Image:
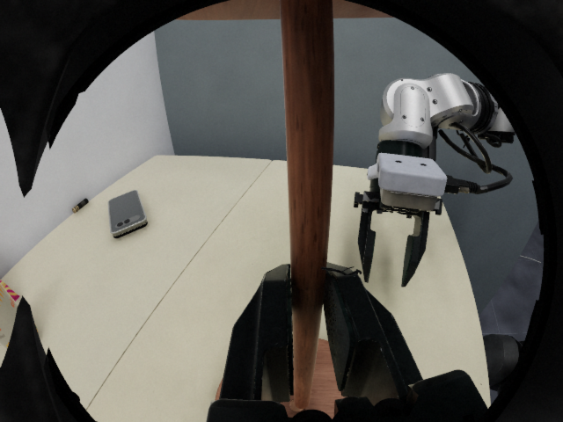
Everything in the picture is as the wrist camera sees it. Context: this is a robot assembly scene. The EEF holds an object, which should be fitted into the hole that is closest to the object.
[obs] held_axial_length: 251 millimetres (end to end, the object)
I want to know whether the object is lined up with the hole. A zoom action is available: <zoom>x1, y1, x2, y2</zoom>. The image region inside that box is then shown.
<zoom>240, 322, 340, 422</zoom>
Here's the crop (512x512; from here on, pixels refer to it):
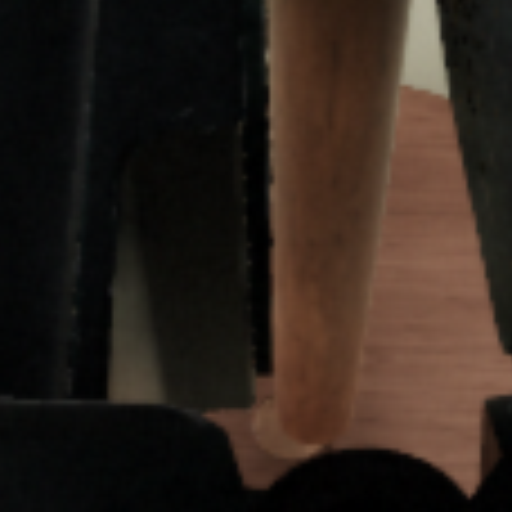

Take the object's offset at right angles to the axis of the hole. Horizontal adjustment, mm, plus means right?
-3 mm

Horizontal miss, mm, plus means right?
3 mm

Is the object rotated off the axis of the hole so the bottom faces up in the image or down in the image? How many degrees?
down, 3°

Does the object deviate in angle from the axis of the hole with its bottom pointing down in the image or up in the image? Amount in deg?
down, 3°

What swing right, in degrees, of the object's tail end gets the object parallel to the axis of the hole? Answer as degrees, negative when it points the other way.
0

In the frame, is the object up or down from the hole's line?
It's down from the line in the frame.
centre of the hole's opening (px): (292, 423)
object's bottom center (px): (315, 412)
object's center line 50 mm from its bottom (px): (322, 309)
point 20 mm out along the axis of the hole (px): (292, 397)
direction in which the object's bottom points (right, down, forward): [0.05, 0.85, 0.52]

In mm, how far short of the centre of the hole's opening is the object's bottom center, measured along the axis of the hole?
Hard to tell from nearly end-on: probably 3 to 28 mm. A side view would help.
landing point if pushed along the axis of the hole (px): (313, 433)
